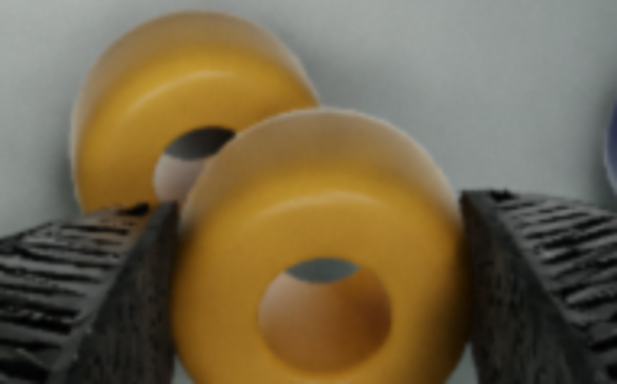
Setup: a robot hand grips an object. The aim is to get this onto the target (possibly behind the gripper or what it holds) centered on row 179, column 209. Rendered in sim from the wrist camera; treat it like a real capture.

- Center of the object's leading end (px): (321,228)
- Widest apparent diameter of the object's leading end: 265 px
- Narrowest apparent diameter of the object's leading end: 240 px
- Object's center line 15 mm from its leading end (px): (323,298)
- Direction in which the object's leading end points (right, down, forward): [-0.12, -0.26, 0.96]
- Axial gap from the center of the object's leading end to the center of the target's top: 11.7 mm
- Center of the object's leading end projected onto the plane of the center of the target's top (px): (302,180)
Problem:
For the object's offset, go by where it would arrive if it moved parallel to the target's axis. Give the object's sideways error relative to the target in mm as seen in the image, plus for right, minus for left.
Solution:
+9.2 mm
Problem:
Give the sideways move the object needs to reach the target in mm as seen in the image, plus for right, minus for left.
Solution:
-9.2 mm
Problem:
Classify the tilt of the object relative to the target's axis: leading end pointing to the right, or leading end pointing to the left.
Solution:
Right
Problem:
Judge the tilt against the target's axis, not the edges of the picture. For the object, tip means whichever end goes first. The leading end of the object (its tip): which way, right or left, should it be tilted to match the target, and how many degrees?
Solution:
Left, 8°
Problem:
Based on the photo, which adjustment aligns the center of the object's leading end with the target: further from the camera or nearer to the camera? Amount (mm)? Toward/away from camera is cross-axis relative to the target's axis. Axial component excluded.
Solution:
Nearer, 3.6 mm
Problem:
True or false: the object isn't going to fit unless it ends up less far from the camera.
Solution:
True
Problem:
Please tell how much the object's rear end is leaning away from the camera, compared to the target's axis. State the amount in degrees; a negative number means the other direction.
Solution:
-4
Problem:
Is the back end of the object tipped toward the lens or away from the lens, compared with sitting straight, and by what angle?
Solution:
Toward the lens, 4°
